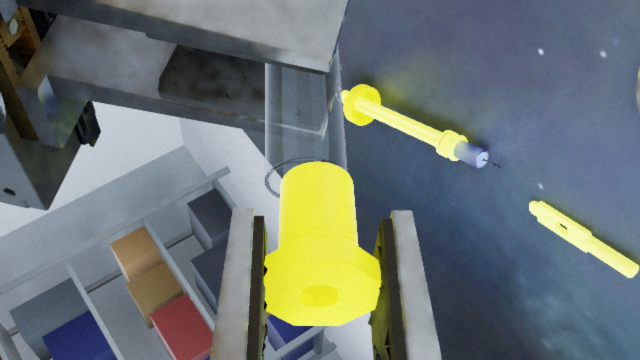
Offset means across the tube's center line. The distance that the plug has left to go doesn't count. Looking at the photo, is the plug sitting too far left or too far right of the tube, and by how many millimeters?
Too far right, 2.3 mm

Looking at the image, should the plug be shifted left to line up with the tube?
Yes

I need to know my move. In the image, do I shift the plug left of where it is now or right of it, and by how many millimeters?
Left of it, 2.3 mm

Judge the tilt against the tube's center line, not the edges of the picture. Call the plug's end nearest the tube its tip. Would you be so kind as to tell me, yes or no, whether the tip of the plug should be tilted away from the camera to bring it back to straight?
No

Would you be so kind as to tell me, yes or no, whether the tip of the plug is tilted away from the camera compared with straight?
Yes

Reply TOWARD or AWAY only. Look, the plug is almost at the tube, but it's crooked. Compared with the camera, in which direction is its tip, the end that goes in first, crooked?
AWAY

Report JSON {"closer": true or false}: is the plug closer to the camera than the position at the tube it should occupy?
{"closer": true}

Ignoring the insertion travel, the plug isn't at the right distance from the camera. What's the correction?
Move it farther from the camera.
